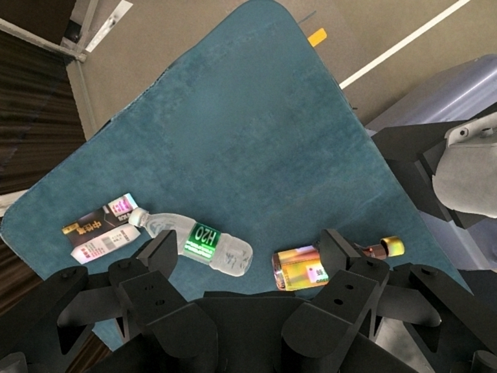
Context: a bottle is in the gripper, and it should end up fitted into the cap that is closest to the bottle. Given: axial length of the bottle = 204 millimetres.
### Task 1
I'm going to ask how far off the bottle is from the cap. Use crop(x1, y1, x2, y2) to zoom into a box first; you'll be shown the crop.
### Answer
crop(320, 190, 420, 290)
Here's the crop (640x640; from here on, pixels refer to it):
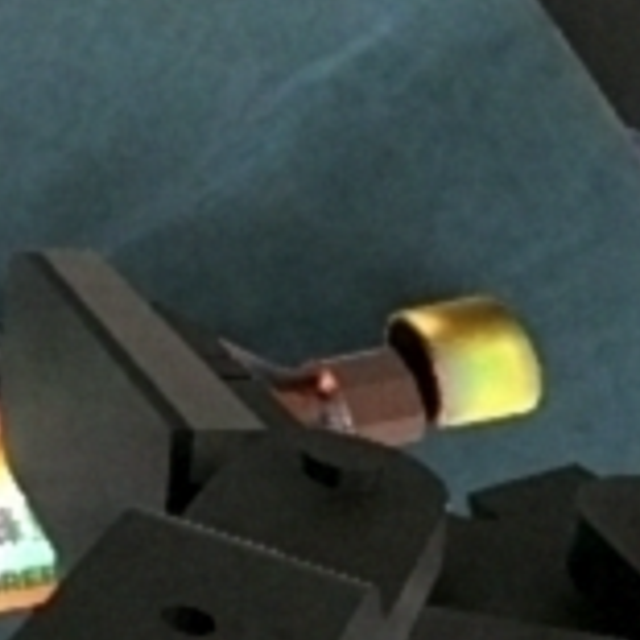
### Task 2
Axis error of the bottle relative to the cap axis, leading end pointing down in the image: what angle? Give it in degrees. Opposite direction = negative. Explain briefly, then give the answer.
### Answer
Leading end at (399, 393)
20 mm back along its center line: (330, 407)
If it were straight, that would be at (330, 406)
The difference has a component of 0.6 px down in the image
At about 3.69 px/mm, that's 0.6 / 3.69 = 0.2 mm
Its rear end leans asin(0.2 / 20) = 1° that way, so its leading end points up in the image
Answer: -1
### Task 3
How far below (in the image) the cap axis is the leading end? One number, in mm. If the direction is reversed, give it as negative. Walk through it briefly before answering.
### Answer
Leading end at (399, 393), cap at (413, 369)
Gap along the axis ≈ 3.5 mm
Pushed straight in, it lands at (411, 391)
Its miss has a component of 20.9 px down in the image
Scale that way ≈ 3.72 px/mm
Offset = 20.9 / 3.72 = 5.6 mm
Answer: 5.6
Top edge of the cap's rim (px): (394, 319)
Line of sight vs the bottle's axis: 69°
